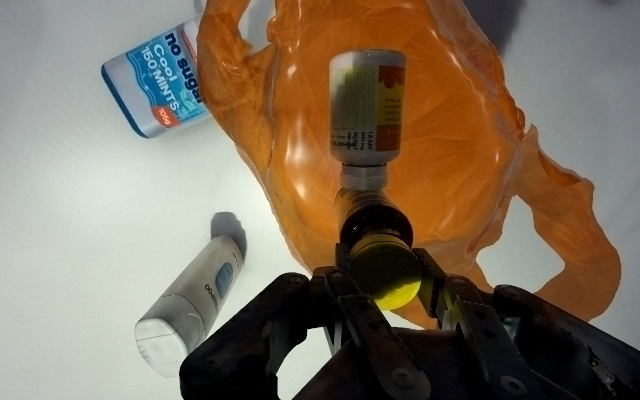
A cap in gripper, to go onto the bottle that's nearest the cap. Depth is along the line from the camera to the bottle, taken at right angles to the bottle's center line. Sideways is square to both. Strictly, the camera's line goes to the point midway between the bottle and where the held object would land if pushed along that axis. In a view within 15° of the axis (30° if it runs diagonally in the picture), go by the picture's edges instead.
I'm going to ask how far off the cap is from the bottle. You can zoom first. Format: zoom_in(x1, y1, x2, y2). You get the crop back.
zoom_in(300, 170, 440, 310)
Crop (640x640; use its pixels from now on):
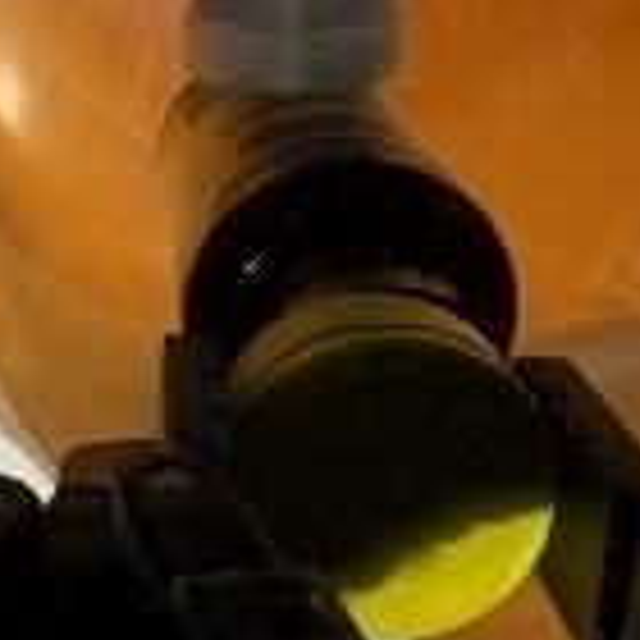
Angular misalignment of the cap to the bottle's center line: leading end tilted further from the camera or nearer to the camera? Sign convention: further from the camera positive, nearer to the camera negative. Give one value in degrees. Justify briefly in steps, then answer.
Leading end at [365, 438]
10 mm back along its center line: [380, 479]
If it were straight, that would be at [382, 483]
The difference has a component of 3.9 px nearer to the camera
At about 7.24 px/mm, that's 3.9 / 7.24 = 0.5 mm
Its back end leans asin(0.5 / 10) = 3° that way, so its leading end points further from the camera
=> 3
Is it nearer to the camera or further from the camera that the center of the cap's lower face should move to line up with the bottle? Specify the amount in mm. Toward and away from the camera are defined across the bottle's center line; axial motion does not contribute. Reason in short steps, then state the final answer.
Leading end at [365, 438], bottle at [387, 402]
Gap along the axis ≈ 3.8 mm
Pushed straight on, it lands at [359, 423]
Its miss has a component of 9.9 px further from the camera
Scale that way ≈ 6.77 px/mm
Offset = 9.9 / 6.77 = 1.5 mm
=> 1.5 mm nearer
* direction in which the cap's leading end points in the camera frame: [0.03, -0.25, 0.97]
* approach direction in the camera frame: [0.01, -0.30, 0.95]
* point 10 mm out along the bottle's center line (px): [405, 443]
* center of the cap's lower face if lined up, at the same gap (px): [393, 417]
